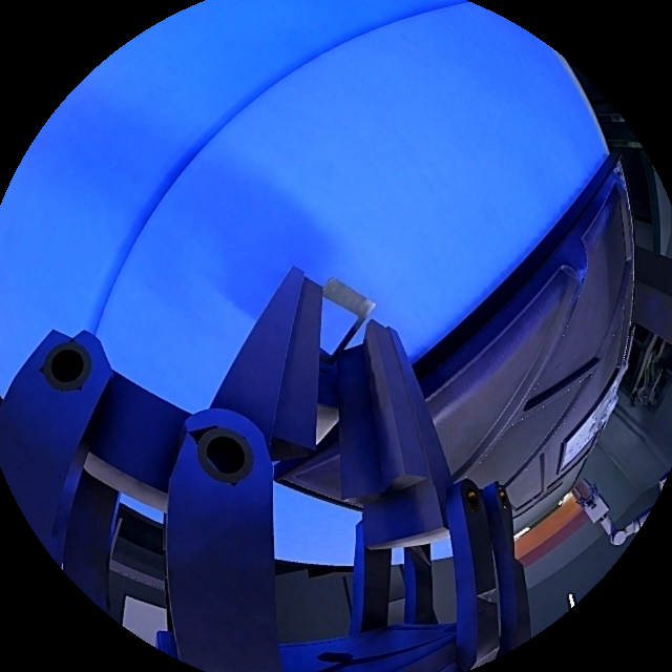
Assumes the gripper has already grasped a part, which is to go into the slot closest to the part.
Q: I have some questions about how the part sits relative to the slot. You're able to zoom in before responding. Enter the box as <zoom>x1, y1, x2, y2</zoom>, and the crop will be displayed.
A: <zoom>260, 280, 400, 420</zoom>
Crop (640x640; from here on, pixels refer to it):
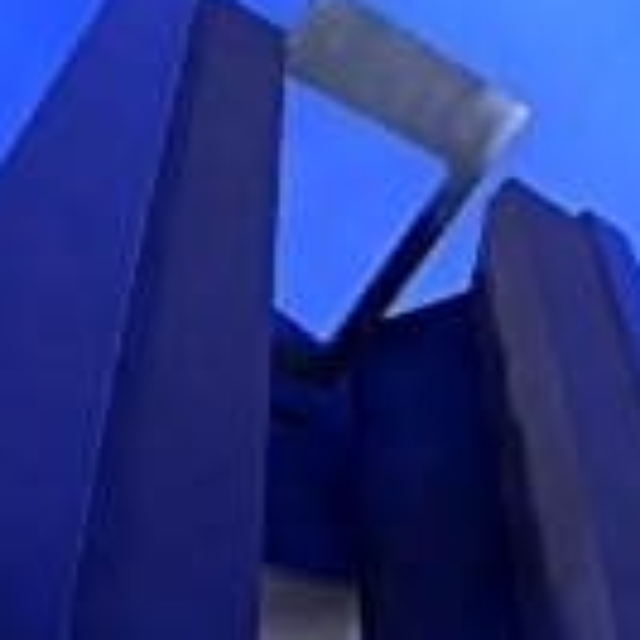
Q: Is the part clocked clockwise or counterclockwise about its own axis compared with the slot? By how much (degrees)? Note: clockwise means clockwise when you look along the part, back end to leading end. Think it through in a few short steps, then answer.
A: Across its leading end, its midline runs from (205, 346) to (326, 387)
Matched to the slot, that would run from (200, 333) to (333, 401)
So it's rolled about 18° counterclockwise
=> counterclockwise, 18 degrees
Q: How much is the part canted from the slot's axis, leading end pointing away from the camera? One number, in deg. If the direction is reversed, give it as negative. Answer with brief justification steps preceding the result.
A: If it were straight, the part would be seen about 66° from end-on
It's seen about 69° from end-on
Its back end leans 69 - 66 = 3° farther from the camera, so its leading end points closer to the camera
=> -3
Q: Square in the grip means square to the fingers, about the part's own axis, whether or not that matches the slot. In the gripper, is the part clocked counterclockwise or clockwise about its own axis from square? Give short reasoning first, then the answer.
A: Across its leading end, its midline runs from (205, 346) to (326, 387)
Square in the fingers, that would run from (200, 333) to (333, 400)
So it's rolled about 18° counterclockwise
=> counterclockwise
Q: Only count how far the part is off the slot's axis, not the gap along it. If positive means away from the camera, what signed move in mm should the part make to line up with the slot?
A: -2.6 mm
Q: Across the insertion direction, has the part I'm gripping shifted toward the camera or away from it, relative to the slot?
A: It has shifted away from the camera.
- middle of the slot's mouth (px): (226, 386)
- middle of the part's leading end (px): (268, 368)
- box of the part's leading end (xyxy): [203, 343, 329, 391]
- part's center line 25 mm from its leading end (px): (444, 116)
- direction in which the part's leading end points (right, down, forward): [-0.56, 0.80, 0.24]
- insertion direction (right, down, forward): [-0.55, 0.78, 0.29]
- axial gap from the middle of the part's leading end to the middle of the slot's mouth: 2.3 mm
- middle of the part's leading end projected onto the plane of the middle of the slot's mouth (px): (254, 389)
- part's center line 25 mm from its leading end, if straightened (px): (443, 118)
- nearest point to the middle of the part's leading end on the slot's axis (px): (241, 365)
